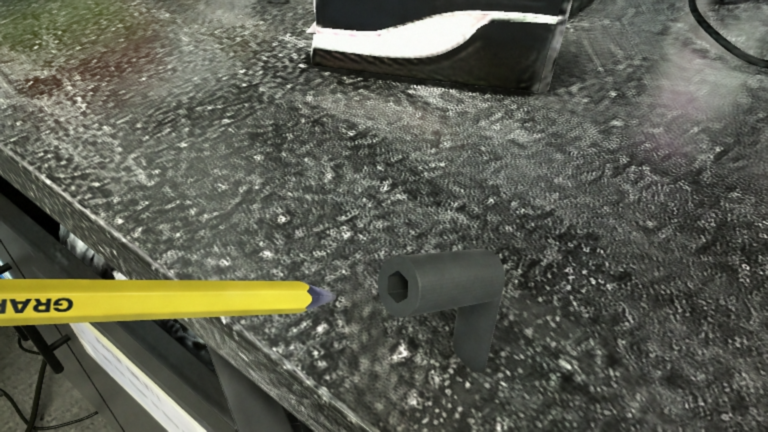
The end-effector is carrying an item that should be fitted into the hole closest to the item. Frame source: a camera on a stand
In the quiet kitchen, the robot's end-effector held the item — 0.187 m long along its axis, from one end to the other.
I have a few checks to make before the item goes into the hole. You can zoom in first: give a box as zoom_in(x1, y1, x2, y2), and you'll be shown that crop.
zoom_in(190, 170, 450, 430)
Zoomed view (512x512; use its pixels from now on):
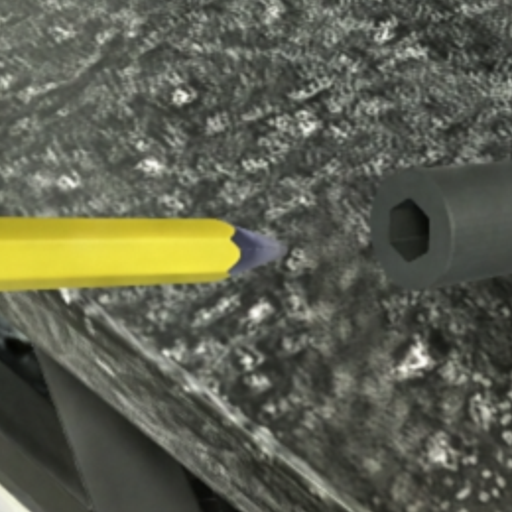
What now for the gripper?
Swing the item's tail end 5.3° down in the image and 4.8° farther from the camera, pivoting on its leading end. Shift the item 4.7 mm closer to the camera. Then slide it straight in.
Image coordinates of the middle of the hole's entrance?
(408, 230)
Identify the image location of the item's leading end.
(285, 249)
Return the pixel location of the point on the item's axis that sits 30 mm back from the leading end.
(74, 252)
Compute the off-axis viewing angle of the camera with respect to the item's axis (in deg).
49.4°
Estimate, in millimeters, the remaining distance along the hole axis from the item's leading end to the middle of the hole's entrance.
17.4 mm
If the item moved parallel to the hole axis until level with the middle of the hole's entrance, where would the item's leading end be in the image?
(386, 235)
